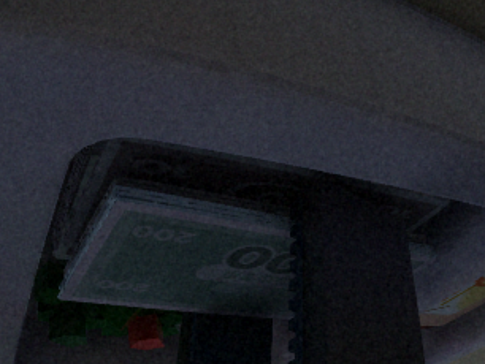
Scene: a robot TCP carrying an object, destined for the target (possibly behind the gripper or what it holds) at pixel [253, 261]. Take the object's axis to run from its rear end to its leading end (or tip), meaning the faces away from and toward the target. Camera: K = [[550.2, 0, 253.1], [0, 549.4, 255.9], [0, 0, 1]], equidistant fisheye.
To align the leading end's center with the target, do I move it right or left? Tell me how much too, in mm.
0.3 mm left

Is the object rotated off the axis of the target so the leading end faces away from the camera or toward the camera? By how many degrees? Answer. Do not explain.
1.0° away

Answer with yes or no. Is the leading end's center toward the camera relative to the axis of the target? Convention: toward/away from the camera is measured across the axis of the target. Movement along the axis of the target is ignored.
Yes

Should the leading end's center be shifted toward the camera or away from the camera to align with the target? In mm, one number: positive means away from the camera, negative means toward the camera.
+3.4
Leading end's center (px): (255, 266)
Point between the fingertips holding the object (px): (283, 265)
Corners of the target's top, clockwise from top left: (115, 183), (430, 242), (332, 305), (61, 282)
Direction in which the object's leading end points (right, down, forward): [-0.16, -0.88, 0.46]
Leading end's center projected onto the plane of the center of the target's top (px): (253, 255)
